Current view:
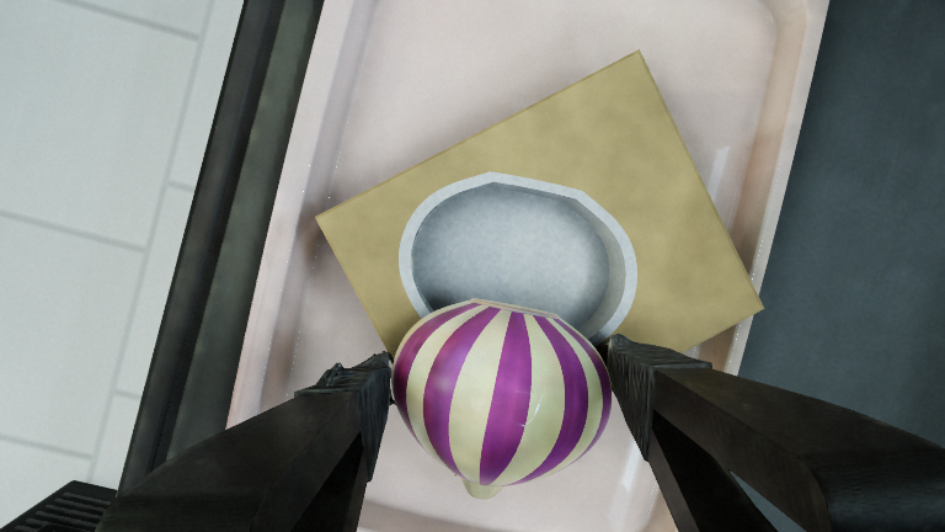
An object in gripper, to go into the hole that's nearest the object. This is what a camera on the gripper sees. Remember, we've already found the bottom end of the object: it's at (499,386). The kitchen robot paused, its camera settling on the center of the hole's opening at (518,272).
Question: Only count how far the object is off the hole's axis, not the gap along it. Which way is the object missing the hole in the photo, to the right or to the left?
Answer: It's missing it to the left.
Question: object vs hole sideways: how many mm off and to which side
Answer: 5.5 mm, left
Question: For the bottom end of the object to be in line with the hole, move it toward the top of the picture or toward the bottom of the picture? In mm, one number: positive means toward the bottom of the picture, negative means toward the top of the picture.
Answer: -29.9
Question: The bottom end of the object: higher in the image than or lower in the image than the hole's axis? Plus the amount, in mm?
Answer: lower, 29.9 mm
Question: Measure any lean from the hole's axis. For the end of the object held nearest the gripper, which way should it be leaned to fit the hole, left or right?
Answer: right
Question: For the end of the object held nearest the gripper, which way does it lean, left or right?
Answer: left
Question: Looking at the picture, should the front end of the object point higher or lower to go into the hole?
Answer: higher
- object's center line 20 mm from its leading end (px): (505,404)
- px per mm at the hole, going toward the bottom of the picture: 3.8
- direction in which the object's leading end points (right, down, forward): [-0.02, 0.00, 1.00]
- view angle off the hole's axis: 9°
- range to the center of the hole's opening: 15.3 cm
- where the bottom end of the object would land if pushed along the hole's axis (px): (498,384)
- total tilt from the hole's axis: 4°
